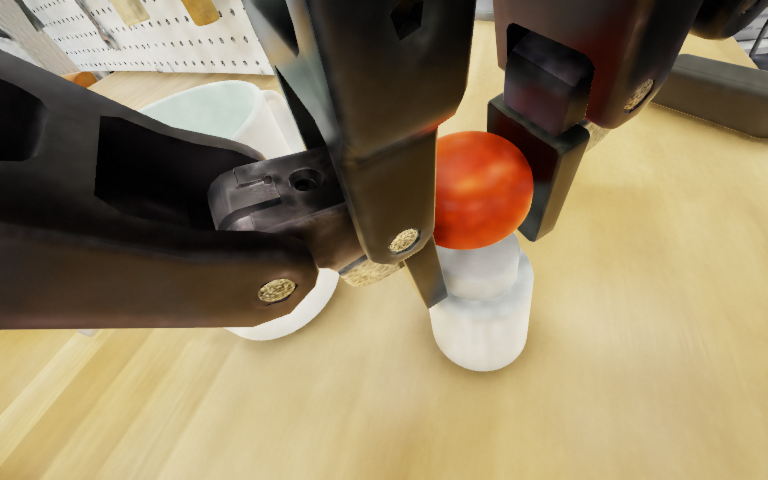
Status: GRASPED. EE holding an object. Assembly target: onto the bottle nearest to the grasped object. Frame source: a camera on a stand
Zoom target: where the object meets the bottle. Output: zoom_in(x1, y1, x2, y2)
zoom_in(320, 140, 530, 350)
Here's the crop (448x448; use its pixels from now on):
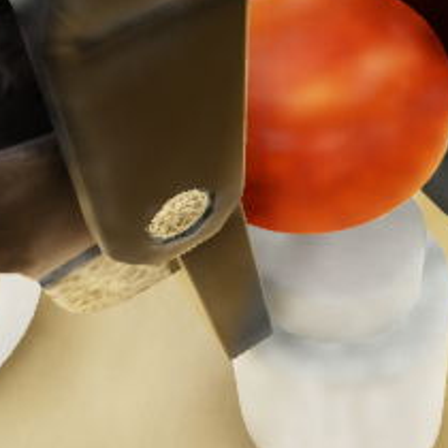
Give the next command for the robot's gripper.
Swing the object's back end 10 degrees away from the camera, pivoting on its bottom. Move the object 2.1 mm right and 4.7 mm towards the camera. Then slide it straight on.
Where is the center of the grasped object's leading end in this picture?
(307,121)
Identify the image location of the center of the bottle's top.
(331,225)
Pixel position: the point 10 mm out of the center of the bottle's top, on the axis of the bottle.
(329,171)
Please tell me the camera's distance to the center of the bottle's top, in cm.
8.5 cm
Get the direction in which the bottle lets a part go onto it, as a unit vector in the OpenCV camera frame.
[0.24, 0.63, 0.74]
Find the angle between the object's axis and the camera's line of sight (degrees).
37 degrees
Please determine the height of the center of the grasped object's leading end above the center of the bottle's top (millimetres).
13.6 mm
